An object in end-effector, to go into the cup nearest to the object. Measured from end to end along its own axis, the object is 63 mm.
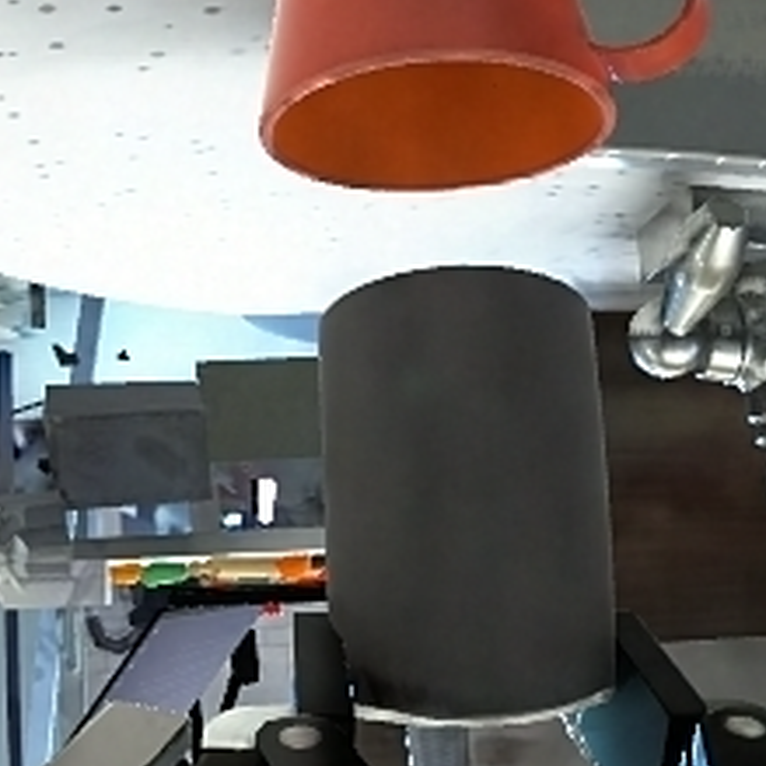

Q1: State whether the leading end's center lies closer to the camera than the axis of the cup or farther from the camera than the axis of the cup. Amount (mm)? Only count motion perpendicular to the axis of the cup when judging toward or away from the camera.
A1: 1 mm farther
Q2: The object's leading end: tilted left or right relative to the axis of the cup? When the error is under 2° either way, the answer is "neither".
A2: neither
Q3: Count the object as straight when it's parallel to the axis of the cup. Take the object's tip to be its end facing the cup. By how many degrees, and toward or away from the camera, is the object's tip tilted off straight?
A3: 9.7 degrees, away from the camera.
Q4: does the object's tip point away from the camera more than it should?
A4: yes
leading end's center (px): [454, 321]
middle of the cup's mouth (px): [438, 134]
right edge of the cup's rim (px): [603, 126]
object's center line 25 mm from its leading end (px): [465, 473]
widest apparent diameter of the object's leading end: 273 px
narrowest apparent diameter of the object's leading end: 106 px
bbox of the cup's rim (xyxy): [274, 62, 602, 189]
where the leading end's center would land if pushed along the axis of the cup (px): [439, 135]
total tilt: 9.7°
